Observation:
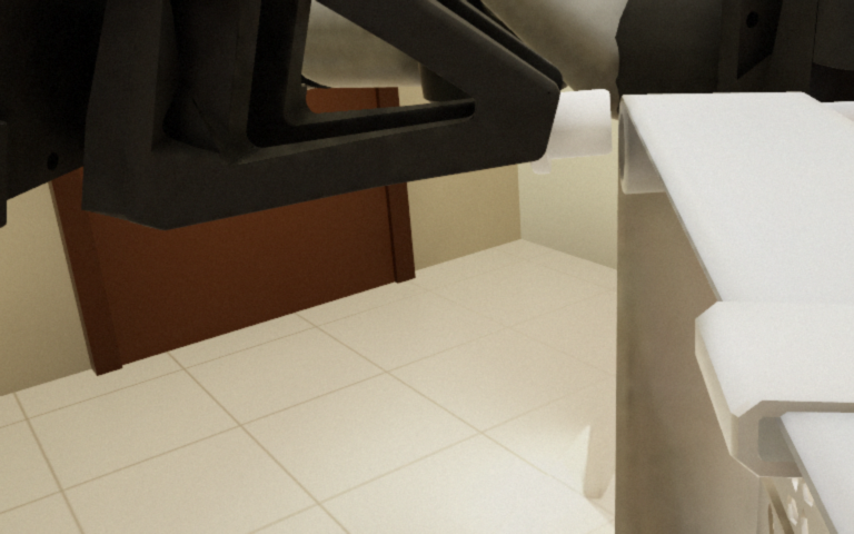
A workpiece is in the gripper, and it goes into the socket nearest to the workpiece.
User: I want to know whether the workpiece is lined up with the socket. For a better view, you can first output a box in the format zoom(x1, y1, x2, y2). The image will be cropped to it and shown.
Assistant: zoom(490, 10, 680, 200)
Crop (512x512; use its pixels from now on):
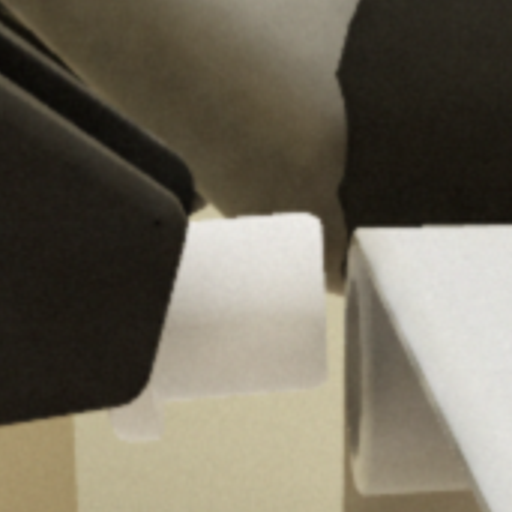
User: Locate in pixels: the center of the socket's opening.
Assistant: [355, 369]
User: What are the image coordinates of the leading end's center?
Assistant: [324, 300]
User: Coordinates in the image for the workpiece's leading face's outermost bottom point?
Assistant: [328, 388]
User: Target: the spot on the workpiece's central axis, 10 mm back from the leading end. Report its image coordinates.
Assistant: [188, 311]
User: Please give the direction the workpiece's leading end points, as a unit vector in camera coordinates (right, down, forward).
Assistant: [0.98, -0.05, -0.21]
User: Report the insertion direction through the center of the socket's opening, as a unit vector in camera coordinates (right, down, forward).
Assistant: [0.99, -0.03, -0.16]
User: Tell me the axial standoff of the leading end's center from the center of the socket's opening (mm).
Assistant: 2.2 mm
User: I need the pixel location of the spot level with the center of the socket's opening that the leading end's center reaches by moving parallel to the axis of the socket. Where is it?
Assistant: [354, 298]
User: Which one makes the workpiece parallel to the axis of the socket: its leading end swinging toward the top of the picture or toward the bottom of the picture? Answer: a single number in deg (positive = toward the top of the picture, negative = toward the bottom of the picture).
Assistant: -1
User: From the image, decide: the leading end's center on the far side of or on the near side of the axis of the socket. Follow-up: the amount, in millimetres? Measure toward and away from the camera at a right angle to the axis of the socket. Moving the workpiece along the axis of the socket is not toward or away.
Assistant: Unclear from this view: somewhere between 4.0 mm to the near side and 9.0 mm to the far side. I'd look again from closer, or from another side.
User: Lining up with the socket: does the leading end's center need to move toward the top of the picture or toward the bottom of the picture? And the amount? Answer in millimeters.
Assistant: down, 5.2 mm
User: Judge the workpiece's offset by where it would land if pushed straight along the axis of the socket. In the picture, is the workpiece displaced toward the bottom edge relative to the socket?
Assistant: No
